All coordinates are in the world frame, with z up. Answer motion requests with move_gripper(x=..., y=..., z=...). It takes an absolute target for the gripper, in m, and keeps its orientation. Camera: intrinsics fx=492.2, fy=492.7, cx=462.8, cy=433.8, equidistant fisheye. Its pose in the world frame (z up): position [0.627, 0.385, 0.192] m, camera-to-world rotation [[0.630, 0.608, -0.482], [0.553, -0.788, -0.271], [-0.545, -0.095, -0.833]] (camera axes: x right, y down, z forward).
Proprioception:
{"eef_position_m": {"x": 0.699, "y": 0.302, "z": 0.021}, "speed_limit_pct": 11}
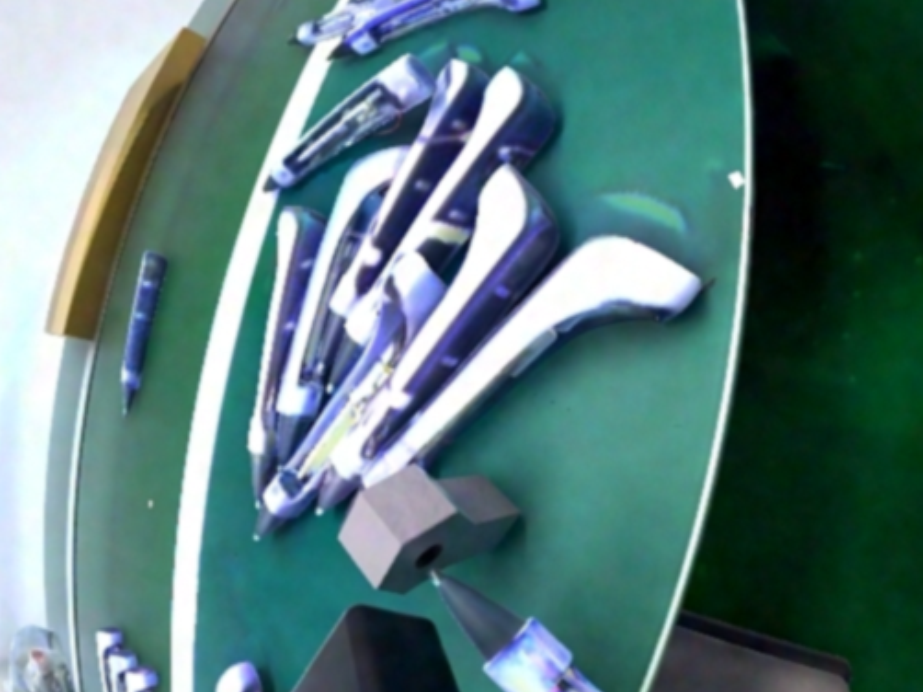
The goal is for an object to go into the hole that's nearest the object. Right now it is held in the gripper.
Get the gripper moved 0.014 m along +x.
move_gripper(x=0.713, y=0.302, z=0.021)
